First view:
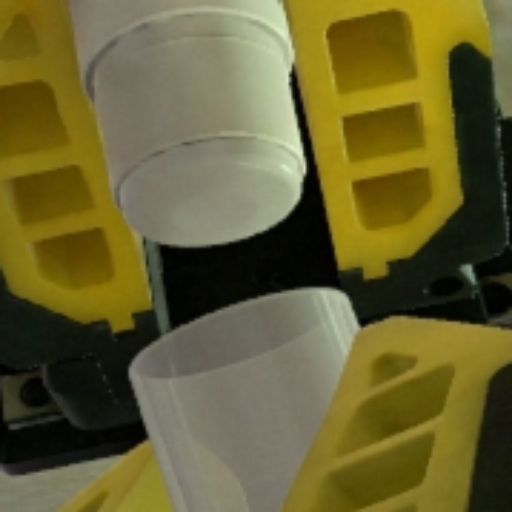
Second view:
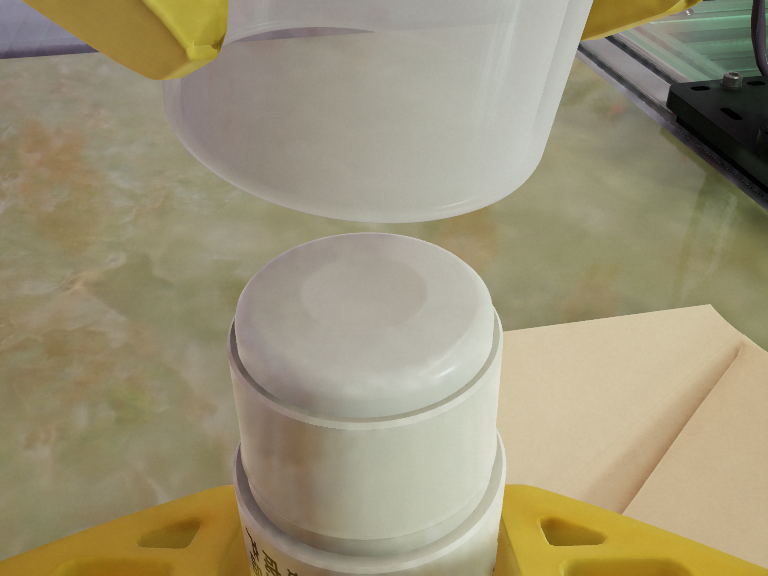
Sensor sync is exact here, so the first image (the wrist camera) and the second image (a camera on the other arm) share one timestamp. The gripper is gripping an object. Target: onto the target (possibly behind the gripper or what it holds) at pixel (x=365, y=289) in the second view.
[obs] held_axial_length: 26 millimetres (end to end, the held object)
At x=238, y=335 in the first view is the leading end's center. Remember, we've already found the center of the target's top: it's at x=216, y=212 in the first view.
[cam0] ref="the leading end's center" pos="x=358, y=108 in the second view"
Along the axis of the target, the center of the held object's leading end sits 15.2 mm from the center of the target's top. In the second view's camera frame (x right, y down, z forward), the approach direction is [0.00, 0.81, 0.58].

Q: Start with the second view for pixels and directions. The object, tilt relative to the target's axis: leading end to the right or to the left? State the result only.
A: left

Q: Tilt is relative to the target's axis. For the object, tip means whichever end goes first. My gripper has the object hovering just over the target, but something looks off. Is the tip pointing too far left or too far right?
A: Too far left.

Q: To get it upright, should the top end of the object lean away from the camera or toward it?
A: away

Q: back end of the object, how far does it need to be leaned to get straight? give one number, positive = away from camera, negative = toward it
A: +8°
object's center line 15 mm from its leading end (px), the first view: x=284, y=461
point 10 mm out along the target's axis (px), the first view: x=232, y=291
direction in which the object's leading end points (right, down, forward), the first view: [-0.34, -0.92, 0.20]
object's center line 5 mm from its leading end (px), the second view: x=367, y=39
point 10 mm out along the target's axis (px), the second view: x=364, y=176
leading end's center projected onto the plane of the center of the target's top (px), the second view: x=361, y=290
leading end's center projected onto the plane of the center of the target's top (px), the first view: x=213, y=214

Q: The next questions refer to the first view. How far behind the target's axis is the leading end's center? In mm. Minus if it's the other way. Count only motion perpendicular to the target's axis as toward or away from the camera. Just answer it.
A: 0.2

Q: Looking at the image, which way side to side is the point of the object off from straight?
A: Left

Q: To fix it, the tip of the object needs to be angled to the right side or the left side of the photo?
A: It needs to be angled to the right side.
